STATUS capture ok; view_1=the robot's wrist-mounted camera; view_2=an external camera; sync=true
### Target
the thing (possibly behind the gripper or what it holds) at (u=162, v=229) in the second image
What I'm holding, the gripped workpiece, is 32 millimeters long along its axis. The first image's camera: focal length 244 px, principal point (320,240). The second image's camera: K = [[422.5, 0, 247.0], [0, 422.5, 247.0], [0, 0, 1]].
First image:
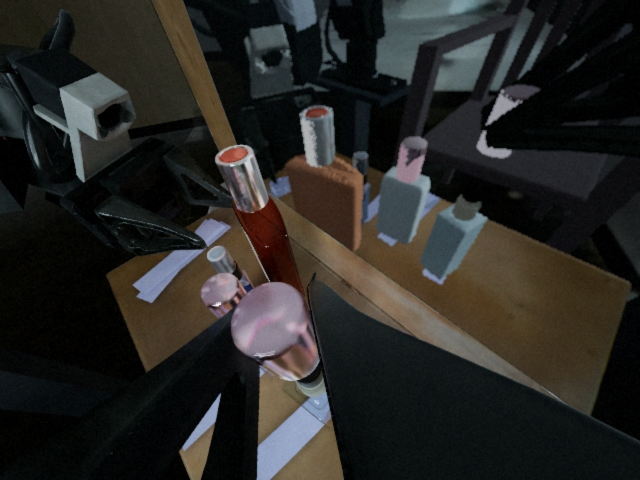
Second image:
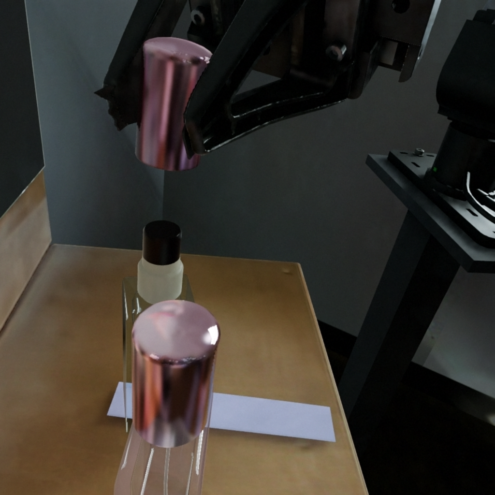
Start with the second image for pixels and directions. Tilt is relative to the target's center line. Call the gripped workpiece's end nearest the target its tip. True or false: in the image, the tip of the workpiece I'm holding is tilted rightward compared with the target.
False
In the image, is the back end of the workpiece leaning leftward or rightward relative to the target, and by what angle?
Rightward, 3°
